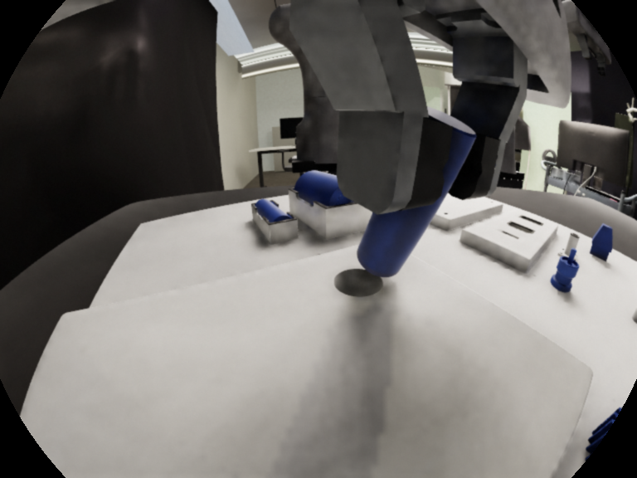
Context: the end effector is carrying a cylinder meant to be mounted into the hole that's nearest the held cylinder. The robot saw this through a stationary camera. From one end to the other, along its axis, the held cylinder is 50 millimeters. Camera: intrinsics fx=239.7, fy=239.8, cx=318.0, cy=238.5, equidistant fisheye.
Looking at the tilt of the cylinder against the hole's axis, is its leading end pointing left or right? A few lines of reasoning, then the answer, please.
Leading end at (379, 258)
30 mm back along its center line: (415, 186)
If it were straight, that would be at (384, 169)
The difference has a component of 28.1 px right
At about 3.51 px/mm, that's 28.1 / 3.51 = 8.0 mm
Its back end leans asin(8.0 / 30) = 15° that way, so its leading end points left
Answer: left

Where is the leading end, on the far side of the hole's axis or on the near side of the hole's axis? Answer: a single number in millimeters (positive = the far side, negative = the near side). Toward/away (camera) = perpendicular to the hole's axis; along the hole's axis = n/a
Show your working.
Leading end at (379, 258), hole at (358, 281)
Gap along the axis ≈ 7.3 mm
Pushed straight in, it lands at (377, 276)
Its miss has a component of 6.5 px to the far side
Scale that way ≈ 1.57 px/mm
Offset = 6.5 / 1.57 = 4.1 mm
Answer: 4.1

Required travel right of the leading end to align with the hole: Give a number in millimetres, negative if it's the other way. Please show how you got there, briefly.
Leading end at (379, 258), hole at (358, 281)
Gap along the axis ≈ 7.3 mm
Pushed straight in, it lands at (377, 276)
Its miss has a component of 18.5 px right
Scale that way ≈ 2.85 px/mm
Offset = 18.5 / 2.85 = 6.5 mm
Answer: -6.5

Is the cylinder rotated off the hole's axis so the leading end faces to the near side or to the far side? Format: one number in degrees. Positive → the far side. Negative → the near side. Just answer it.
20

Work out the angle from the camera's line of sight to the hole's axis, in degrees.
56

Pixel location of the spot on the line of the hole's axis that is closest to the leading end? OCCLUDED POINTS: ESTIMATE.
(359, 263)
